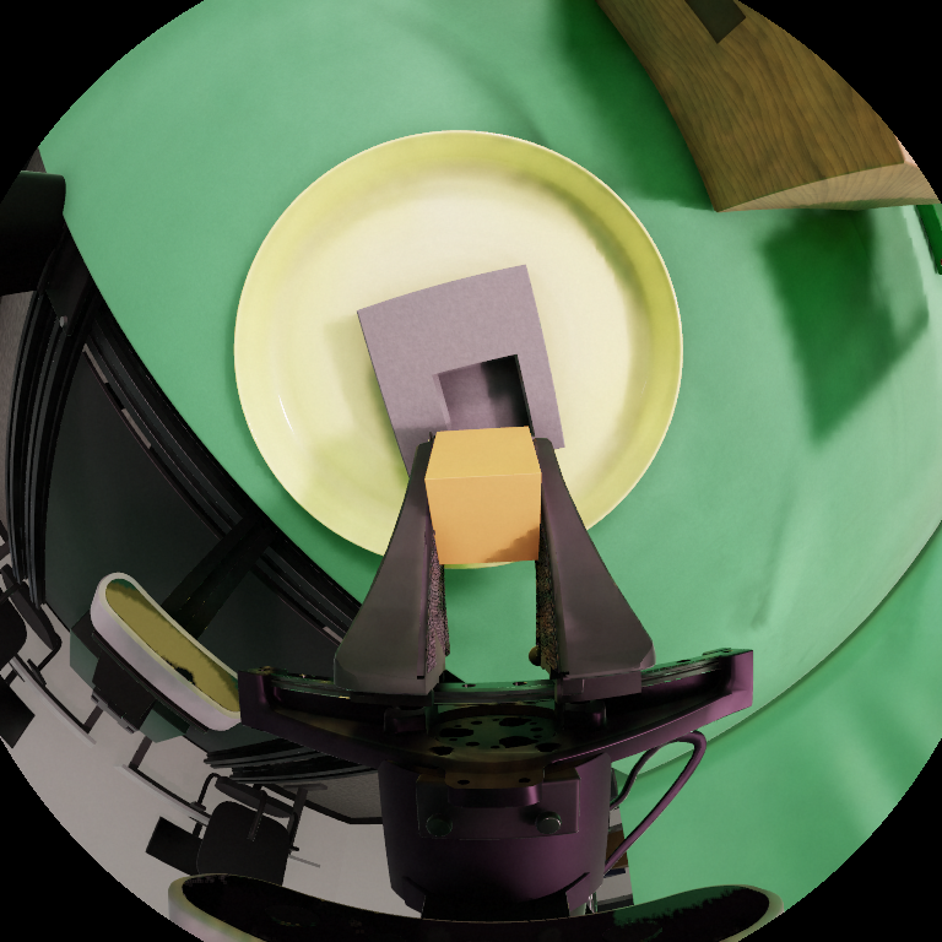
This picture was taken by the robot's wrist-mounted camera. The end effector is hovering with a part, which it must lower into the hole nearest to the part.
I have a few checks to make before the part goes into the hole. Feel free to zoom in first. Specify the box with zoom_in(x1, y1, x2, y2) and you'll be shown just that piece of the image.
zoom_in(290, 240, 620, 570)
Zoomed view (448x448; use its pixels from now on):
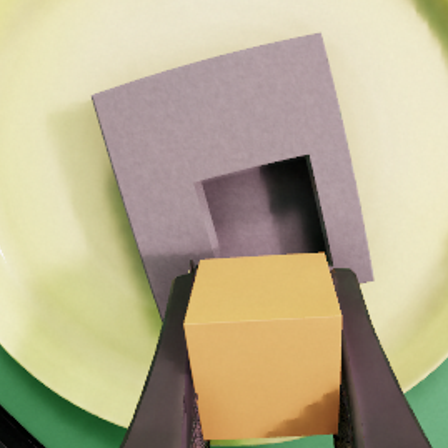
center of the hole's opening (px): (265, 224)
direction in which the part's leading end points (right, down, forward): [0.02, -0.50, 0.87]
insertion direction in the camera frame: [0.02, -0.38, 0.92]
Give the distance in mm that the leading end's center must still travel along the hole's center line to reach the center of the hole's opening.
Unclear when looking along the axis: roughly 8 to 22 mm. A look from the side would settle it.
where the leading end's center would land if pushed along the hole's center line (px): (264, 291)
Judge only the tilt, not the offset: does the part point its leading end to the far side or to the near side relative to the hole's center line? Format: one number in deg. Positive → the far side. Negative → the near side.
-7
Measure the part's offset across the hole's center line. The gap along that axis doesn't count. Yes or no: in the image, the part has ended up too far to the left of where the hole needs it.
Yes
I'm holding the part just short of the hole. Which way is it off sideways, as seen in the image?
Left.
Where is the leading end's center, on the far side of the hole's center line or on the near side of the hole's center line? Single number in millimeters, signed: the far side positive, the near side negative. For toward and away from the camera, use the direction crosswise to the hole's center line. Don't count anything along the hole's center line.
19
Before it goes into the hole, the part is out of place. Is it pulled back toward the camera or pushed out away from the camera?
Pushed out
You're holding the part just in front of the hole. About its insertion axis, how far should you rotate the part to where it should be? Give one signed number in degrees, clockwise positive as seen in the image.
-10°
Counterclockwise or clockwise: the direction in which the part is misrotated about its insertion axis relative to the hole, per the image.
clockwise
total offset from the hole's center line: 19 mm
